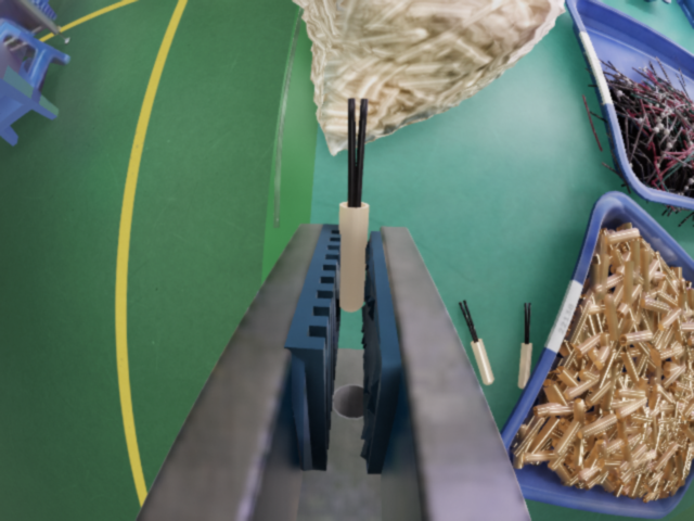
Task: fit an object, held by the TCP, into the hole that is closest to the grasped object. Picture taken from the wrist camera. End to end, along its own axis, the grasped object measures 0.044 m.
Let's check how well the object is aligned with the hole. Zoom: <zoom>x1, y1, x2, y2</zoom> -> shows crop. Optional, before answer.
<zoom>130, 150, 460, 480</zoom>
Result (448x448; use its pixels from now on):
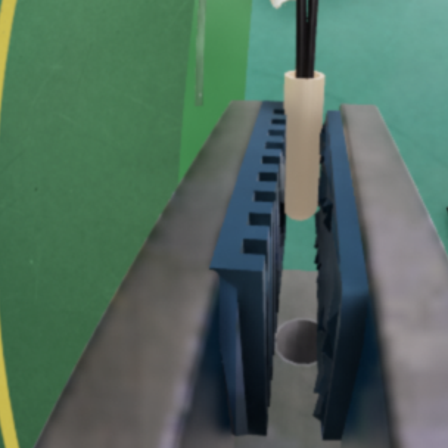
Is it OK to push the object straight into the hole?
No. Tilt the object's back end 6° nearer to the camera, pivoting on its leading end. Move the object 2 mm to the right and 2 mm nearer to the camera. Then push it straight in.
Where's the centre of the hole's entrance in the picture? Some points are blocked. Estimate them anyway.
(303, 341)
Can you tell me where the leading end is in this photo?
(299, 214)
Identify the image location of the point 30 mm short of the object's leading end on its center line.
(306, 26)
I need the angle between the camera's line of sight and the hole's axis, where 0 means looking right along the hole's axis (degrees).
36°
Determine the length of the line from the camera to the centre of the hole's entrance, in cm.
9.5 cm
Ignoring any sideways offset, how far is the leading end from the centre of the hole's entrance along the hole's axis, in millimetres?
31 mm
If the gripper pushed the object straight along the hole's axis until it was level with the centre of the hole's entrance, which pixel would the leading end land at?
(292, 332)
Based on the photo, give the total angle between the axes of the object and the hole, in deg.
7°
